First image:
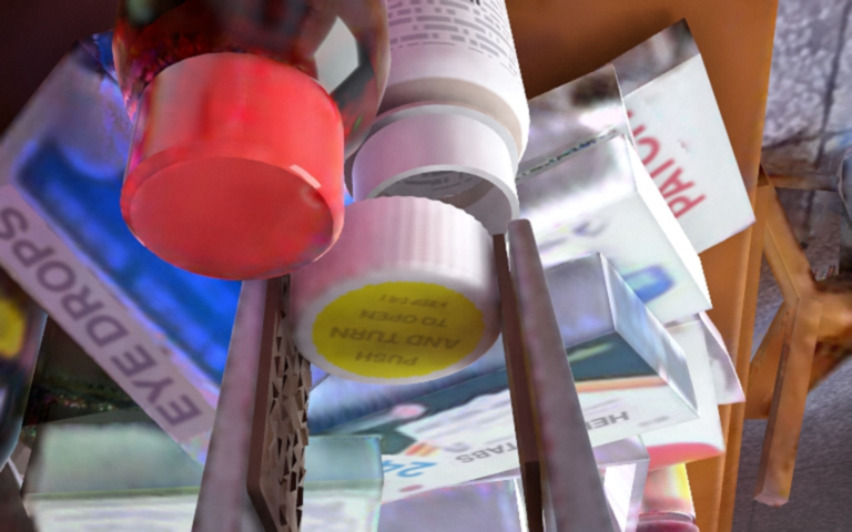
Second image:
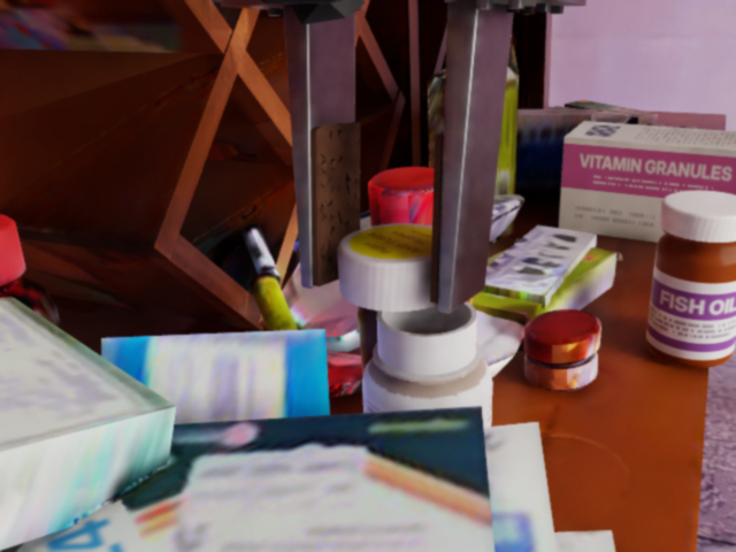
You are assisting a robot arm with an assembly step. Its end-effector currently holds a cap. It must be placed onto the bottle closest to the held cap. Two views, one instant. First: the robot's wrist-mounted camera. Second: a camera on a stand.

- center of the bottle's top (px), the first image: [437, 222]
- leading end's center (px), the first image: [394, 265]
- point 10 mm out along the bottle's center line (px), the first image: [442, 264]
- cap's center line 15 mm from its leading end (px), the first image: [398, 333]
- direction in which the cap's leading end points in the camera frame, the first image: [-0.07, -0.79, 0.62]
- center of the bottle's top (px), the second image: [426, 313]
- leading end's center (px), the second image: [399, 286]
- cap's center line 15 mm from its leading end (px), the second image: [398, 241]
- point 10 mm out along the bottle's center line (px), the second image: [426, 284]
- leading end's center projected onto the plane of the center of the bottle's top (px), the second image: [400, 309]
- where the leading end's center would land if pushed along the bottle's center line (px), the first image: [391, 232]
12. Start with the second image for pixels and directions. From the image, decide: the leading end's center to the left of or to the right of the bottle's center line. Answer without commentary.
left
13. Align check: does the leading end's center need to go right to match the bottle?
yes
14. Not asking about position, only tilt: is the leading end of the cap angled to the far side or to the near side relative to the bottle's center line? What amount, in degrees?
near side, 1°
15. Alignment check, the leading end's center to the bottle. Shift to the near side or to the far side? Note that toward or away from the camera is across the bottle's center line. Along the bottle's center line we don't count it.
near side
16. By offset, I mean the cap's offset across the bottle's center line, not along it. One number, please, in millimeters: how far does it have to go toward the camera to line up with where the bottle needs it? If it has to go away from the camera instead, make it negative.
+3.2 mm
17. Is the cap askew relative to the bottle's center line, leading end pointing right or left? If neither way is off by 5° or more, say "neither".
neither
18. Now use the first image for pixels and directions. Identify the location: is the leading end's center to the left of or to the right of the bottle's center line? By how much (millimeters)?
left, 8.8 mm
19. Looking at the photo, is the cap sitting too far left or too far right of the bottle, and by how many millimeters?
Too far left, 8.8 mm
